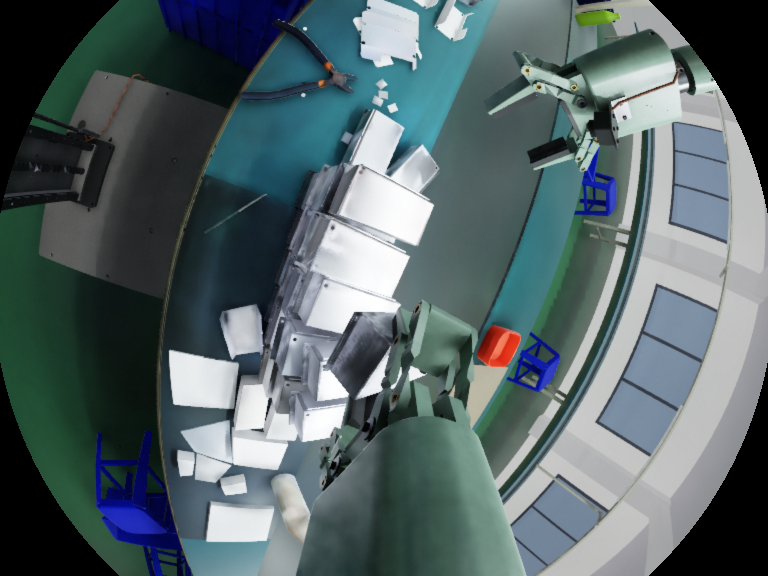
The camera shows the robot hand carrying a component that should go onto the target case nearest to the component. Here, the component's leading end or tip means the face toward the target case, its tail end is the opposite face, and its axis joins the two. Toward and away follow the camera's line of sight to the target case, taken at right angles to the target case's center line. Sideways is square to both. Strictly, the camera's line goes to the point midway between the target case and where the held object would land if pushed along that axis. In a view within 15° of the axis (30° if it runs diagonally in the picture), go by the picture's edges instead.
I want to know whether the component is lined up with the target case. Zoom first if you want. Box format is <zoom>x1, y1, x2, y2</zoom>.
<zoom>220, 160, 480, 420</zoom>
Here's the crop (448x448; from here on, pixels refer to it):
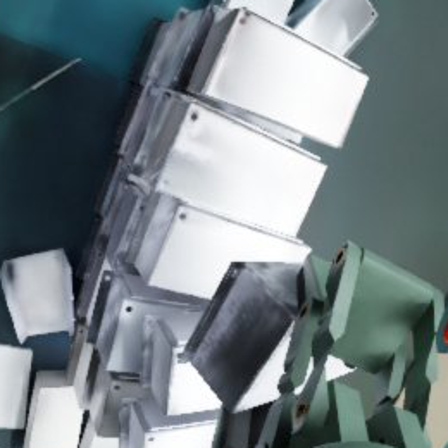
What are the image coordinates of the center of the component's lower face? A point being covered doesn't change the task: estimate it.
[286, 307]
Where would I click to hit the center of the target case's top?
[235, 266]
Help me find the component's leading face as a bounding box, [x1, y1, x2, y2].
[176, 260, 368, 363]
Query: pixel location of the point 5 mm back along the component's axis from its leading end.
[293, 314]
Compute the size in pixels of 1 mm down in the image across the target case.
1.6
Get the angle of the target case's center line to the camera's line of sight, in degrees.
35 degrees
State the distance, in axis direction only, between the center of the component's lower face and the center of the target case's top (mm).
68.4 mm
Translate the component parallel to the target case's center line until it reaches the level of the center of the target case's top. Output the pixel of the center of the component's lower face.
[228, 254]
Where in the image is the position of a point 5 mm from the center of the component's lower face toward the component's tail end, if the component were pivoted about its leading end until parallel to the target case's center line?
[291, 312]
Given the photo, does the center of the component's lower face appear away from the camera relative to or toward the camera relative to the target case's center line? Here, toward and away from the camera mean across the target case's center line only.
Toward
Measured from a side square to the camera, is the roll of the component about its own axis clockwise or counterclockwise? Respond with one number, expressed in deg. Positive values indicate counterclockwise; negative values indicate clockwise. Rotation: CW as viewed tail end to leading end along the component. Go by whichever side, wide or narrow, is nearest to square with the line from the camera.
28
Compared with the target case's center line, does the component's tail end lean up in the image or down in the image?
Down
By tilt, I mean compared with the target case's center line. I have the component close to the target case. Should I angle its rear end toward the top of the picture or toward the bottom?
Top
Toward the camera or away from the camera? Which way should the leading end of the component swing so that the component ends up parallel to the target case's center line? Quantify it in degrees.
Away, 22 degrees
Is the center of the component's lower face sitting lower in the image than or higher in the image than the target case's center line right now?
Higher
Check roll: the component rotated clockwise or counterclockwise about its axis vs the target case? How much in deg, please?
Counterclockwise, 4 degrees
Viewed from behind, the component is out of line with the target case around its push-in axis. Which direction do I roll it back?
Clockwise
